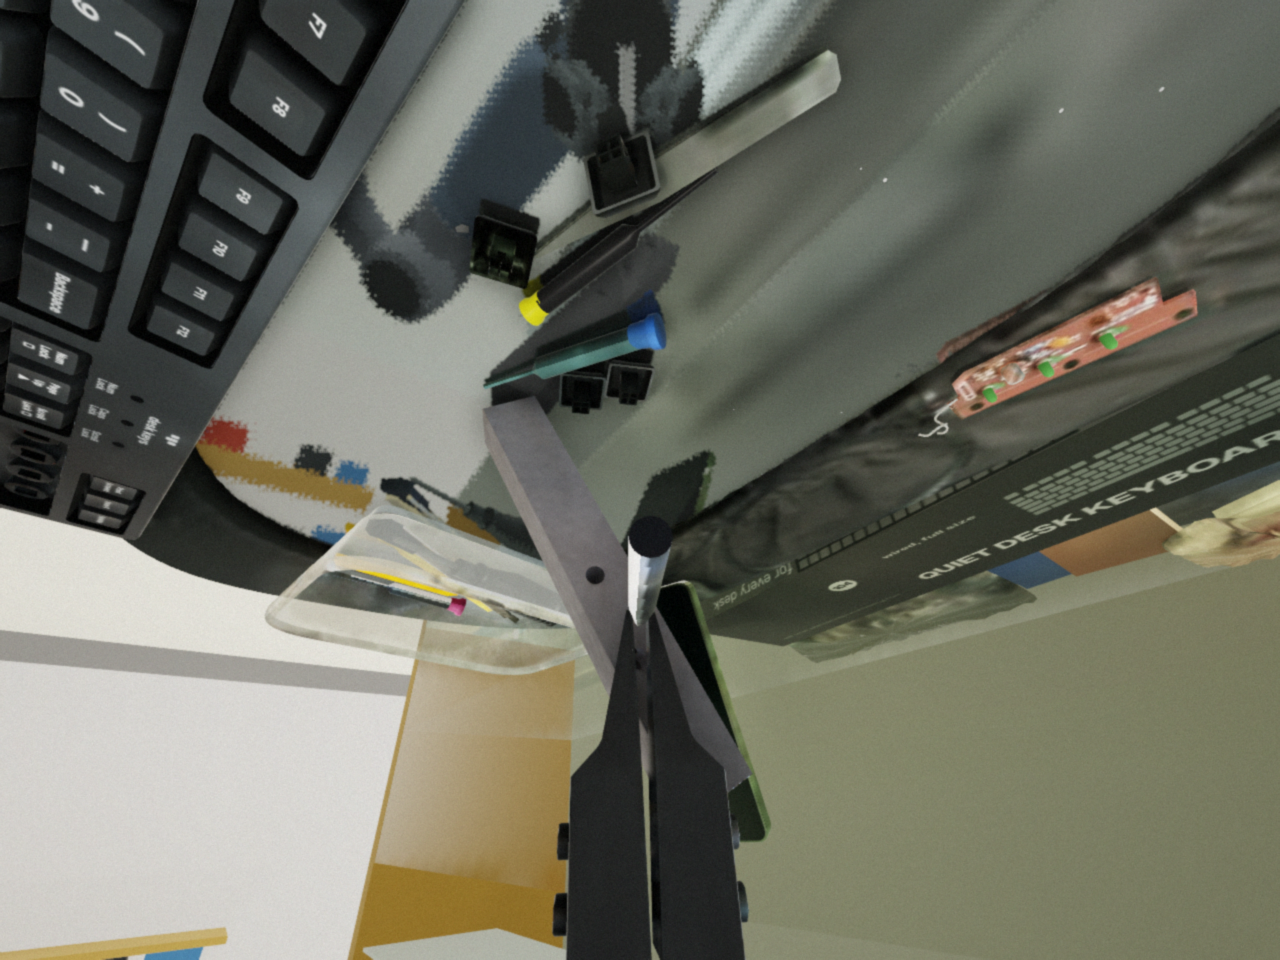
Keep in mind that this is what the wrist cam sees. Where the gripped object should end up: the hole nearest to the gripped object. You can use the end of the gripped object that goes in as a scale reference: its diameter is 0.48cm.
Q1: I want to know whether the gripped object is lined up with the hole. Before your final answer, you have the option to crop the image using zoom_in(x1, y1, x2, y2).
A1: zoom_in(540, 520, 690, 670)
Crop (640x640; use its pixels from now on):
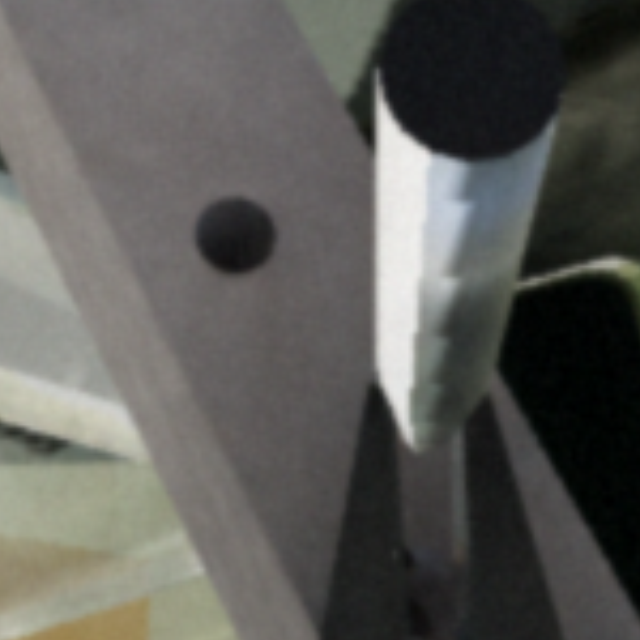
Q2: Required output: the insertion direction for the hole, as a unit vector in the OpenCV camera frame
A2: [-0.20, 0.56, 0.80]
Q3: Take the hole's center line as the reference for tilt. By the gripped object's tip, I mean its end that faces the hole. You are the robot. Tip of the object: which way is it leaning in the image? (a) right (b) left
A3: a
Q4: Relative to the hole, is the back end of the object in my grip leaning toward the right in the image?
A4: No
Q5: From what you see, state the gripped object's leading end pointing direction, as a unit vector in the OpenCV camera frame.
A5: [-0.02, 0.44, 0.90]
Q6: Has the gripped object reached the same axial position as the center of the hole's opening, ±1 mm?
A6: No
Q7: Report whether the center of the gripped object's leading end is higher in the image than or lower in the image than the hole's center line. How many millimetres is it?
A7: Higher, 2.5 mm
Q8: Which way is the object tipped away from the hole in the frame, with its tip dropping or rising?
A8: rising
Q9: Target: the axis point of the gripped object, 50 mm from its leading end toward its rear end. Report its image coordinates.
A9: (457, 185)
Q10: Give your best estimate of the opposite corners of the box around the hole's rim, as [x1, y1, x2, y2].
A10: [382, 547, 469, 638]
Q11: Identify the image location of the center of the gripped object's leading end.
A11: (428, 427)
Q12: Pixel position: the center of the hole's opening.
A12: (426, 592)
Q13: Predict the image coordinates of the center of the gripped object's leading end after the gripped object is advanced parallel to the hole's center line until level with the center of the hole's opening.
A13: (352, 550)
